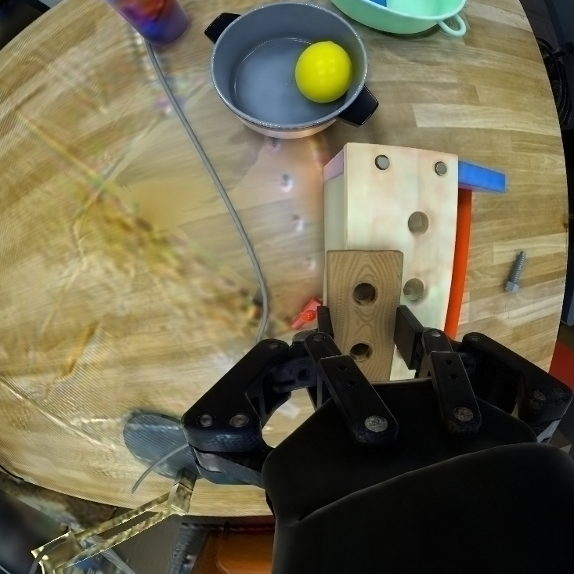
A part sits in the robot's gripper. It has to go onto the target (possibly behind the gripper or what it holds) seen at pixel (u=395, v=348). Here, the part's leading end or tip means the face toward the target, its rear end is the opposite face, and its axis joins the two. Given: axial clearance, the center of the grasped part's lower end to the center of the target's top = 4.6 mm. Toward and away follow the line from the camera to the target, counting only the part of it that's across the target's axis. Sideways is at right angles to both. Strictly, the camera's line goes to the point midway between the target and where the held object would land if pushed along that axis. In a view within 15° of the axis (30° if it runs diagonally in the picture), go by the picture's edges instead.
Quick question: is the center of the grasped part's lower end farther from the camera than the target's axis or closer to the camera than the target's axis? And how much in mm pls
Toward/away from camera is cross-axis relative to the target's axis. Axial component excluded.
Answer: 32.8 mm closer
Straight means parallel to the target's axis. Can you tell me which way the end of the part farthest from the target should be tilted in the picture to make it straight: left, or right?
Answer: Right
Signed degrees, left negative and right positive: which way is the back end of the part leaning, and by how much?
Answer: -4°
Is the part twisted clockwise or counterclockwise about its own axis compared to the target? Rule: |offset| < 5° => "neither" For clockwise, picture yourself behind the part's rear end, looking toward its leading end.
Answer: neither
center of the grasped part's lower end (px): x=360, y=322
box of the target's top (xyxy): [332, 141, 459, 472]
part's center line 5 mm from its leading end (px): x=362, y=325
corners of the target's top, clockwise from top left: x=345, y=141, x=459, y=154, x=409, y=462, x=332, y=472
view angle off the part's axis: 26°
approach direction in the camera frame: [-0.02, -0.32, 0.95]
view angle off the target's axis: 35°
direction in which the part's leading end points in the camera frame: [0.05, -0.34, 0.94]
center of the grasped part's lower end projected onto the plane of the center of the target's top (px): x=359, y=319
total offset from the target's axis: 34.1 mm
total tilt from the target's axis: 4°
